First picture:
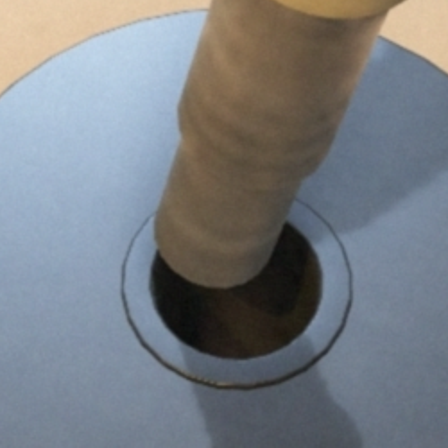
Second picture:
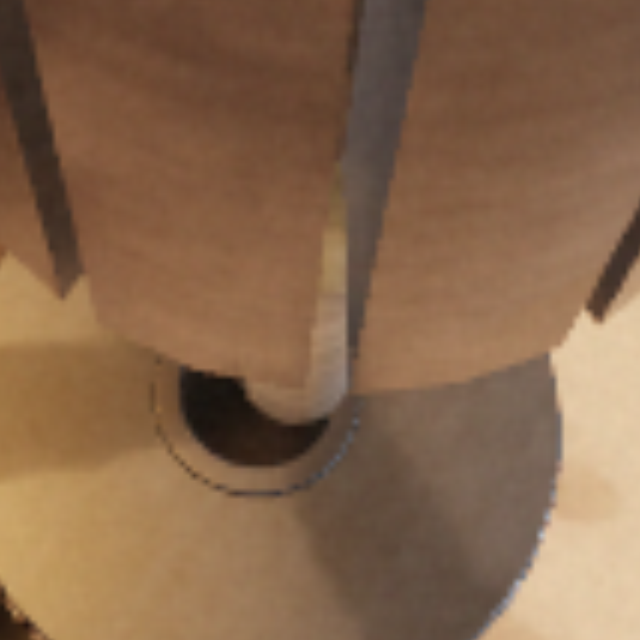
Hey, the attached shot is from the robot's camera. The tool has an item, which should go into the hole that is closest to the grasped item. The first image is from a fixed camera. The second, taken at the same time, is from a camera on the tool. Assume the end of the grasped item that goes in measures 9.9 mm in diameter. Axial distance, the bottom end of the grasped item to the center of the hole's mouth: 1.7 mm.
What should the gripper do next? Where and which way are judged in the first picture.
Swing the item's top 10.8° left, pivoting on its bottom. Shift the item 2.0 mm right and 3.1 mm closer to the camera. Then slide it straight in.
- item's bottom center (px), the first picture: (211, 239)
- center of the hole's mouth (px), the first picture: (236, 281)
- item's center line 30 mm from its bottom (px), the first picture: (283, 44)
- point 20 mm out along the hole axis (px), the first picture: (234, 158)
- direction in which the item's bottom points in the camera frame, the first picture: [-0.09, 0.57, 0.82]
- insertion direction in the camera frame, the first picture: [0.10, 0.58, 0.81]
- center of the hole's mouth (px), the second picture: (256, 391)
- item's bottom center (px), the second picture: (295, 369)
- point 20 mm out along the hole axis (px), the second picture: (268, 282)
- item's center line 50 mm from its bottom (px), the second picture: (315, 160)
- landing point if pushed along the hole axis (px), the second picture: (293, 377)
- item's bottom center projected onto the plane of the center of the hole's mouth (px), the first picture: (211, 248)
